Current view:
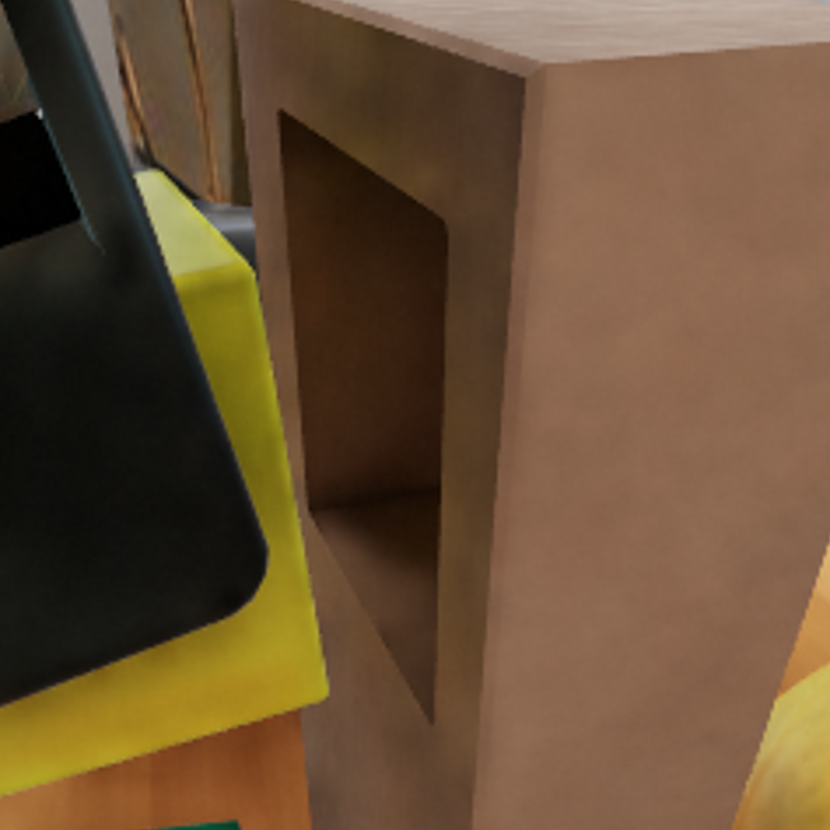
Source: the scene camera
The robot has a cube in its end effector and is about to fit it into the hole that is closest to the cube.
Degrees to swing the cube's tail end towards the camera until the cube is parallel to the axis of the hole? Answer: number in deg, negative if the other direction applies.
+1
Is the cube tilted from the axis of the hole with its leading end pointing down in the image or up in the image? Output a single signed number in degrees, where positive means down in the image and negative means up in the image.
-4
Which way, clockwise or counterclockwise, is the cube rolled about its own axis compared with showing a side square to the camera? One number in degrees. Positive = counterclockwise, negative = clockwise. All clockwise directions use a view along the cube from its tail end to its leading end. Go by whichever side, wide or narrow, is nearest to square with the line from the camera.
-23
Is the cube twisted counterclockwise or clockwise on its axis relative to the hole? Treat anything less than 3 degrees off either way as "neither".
neither
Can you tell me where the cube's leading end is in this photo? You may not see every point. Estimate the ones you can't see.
(246, 428)
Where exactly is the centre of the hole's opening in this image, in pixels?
(354, 414)
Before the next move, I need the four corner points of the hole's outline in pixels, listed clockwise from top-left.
(277, 106), (449, 223), (434, 730), (307, 510)
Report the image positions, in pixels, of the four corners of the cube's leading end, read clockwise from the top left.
(162, 166), (256, 263), (333, 702), (240, 518)
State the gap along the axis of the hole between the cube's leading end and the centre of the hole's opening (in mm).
8 mm
